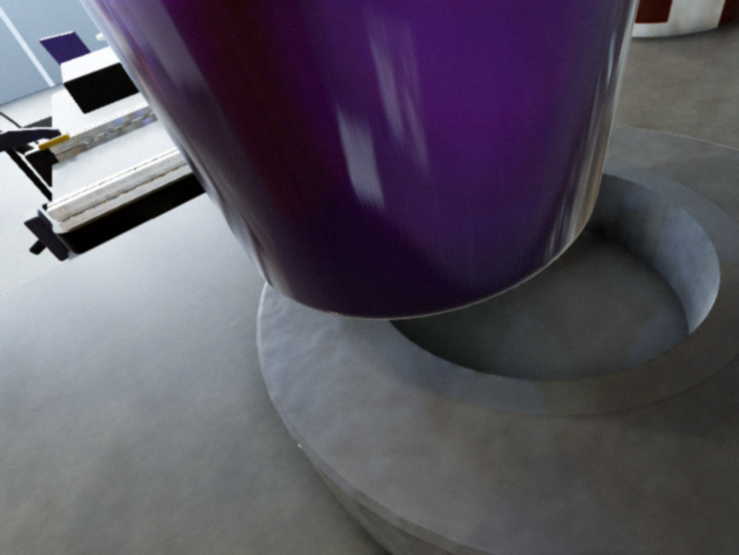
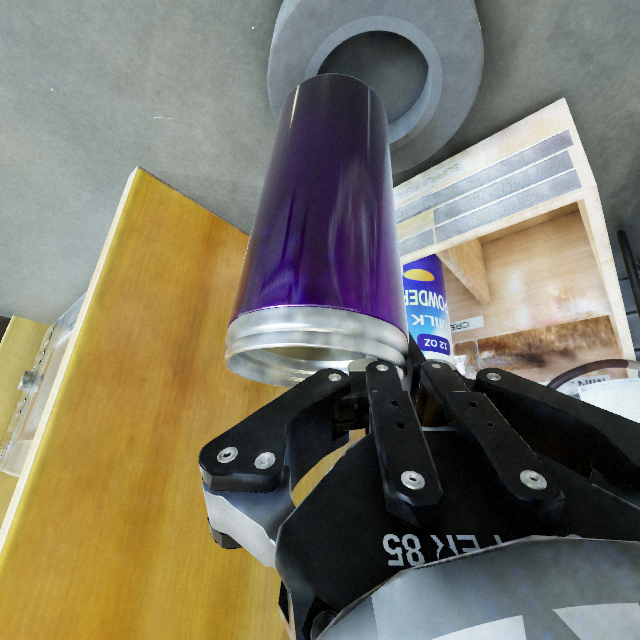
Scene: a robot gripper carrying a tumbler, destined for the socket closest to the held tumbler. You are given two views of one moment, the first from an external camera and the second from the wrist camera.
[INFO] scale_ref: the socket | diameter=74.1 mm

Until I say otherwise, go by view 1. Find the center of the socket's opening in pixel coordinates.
(520, 245)

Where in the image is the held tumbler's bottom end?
(410, 202)

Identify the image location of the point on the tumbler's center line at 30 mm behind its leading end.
(378, 44)

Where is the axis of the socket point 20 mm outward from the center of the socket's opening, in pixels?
(523, 169)

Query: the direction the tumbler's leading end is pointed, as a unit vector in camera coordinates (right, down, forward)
[0.24, 0.71, 0.66]

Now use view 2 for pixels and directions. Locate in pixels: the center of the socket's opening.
(370, 98)

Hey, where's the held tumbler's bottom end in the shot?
(332, 126)

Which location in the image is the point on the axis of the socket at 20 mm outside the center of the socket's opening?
(371, 120)

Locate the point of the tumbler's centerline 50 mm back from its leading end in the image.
(328, 187)

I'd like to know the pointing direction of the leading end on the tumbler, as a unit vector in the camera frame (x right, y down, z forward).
[0.07, -0.92, 0.38]

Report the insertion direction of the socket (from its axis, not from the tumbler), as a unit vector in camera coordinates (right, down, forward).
[0.05, -0.92, 0.40]

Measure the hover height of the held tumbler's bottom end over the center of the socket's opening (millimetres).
19.7 mm

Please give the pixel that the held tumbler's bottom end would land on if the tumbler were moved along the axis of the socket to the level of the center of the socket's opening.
(333, 106)

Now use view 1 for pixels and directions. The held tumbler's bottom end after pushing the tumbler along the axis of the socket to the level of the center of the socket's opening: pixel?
(423, 271)

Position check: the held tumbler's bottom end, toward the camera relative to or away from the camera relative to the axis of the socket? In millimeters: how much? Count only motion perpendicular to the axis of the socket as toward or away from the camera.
Toward, 6.8 mm

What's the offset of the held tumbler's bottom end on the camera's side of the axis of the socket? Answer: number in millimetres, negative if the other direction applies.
6.8

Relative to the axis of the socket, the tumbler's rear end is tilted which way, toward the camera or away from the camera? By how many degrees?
Toward, 1 degree

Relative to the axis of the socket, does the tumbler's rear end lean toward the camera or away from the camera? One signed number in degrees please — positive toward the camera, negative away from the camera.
1

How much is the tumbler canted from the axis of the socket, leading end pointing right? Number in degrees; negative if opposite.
1

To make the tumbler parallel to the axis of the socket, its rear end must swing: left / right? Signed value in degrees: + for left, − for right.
-1
